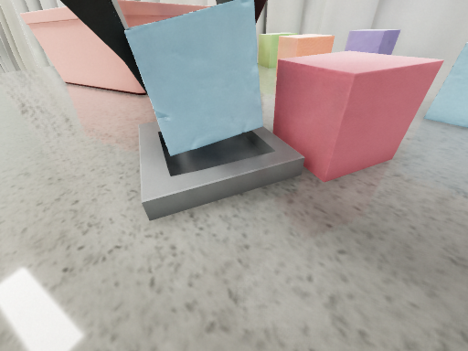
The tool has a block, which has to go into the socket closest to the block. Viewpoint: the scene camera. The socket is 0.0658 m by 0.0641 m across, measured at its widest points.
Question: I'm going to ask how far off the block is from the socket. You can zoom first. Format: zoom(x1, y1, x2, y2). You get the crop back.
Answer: zoom(140, 0, 370, 230)
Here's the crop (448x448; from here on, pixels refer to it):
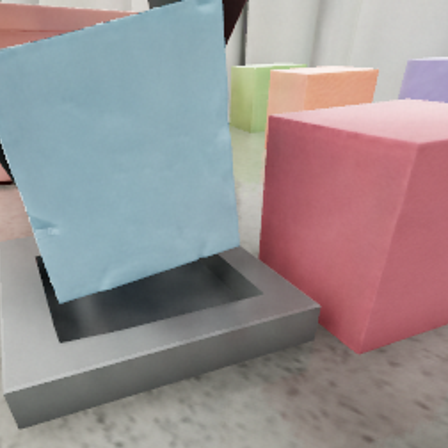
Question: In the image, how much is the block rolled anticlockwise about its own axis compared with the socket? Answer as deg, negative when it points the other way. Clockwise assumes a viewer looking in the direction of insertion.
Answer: -1
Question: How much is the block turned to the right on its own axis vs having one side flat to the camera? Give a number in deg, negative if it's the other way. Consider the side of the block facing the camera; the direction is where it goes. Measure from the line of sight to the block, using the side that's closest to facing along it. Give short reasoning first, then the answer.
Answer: Across its leading end, its midline runs from (47, 268) to (203, 219)
Square to the camera, that would run from (47, 262) to (208, 223)
So it's rolled about 9° to the right
Final answer: 9
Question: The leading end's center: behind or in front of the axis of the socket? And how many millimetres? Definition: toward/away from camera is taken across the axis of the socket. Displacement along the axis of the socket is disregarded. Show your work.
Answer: Leading end at (128, 243), socket at (137, 273)
Gap along the axis ≈ 7.5 mm
Pushed straight in, it lands at (131, 261)
Its miss has a component of 12.2 px away from the viewer
Scale that way ≈ 1.21 px/mm
Offset = 12.2 / 1.21 = 10.1 mm
Final answer: 10.1 mm behind
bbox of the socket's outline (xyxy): [35, 228, 264, 346]
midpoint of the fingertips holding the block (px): (104, 164)
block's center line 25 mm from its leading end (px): (110, 172)
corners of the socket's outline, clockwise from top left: (35, 256), (187, 228), (264, 294), (56, 346)
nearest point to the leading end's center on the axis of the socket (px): (135, 253)
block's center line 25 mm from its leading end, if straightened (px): (119, 170)
